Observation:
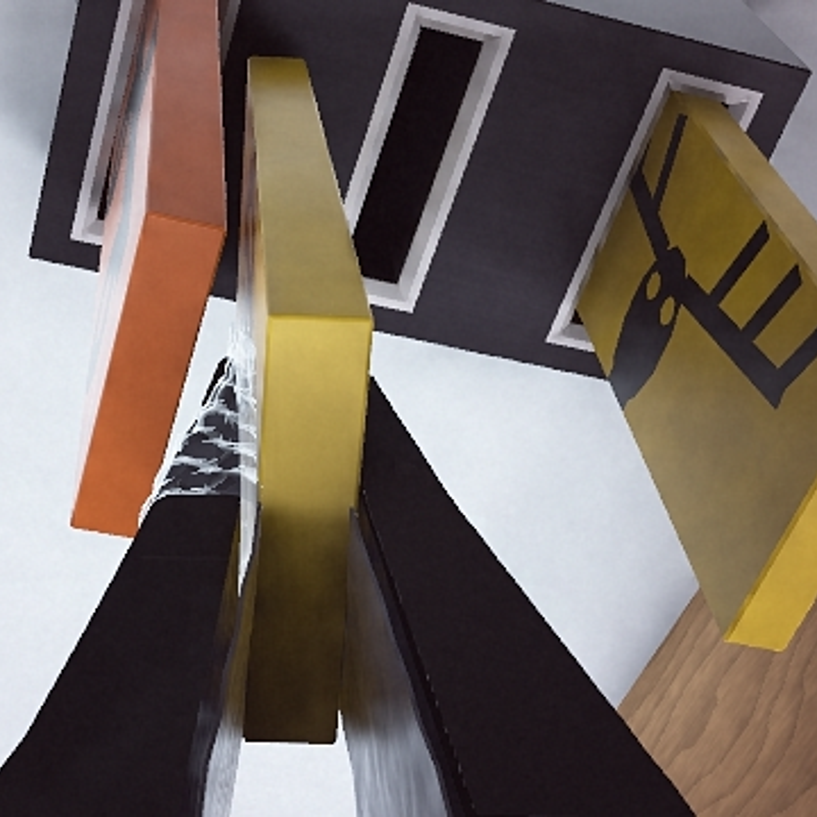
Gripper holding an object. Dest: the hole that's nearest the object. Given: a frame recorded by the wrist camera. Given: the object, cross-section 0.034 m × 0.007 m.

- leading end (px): (269, 191)
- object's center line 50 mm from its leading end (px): (283, 330)
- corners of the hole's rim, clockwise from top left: (416, 20), (496, 40), (404, 298), (332, 283)
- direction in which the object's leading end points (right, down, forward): [-0.03, -0.41, 0.91]
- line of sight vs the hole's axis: 25°
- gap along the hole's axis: 0.48 cm
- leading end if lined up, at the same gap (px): (415, 183)
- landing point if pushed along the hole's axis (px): (267, 175)

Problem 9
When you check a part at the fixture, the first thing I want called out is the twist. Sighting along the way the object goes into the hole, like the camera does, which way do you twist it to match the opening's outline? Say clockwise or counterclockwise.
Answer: clockwise

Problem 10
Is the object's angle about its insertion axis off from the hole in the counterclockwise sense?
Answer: Yes.

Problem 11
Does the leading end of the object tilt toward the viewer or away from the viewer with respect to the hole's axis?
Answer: away

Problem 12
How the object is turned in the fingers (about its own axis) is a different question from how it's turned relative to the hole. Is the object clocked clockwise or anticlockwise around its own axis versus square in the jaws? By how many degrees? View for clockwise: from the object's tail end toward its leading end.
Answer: clockwise, 1°

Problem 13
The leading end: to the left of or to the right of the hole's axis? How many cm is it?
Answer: left, 1.84 cm

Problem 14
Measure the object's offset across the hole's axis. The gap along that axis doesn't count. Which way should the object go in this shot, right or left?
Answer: It should go right.
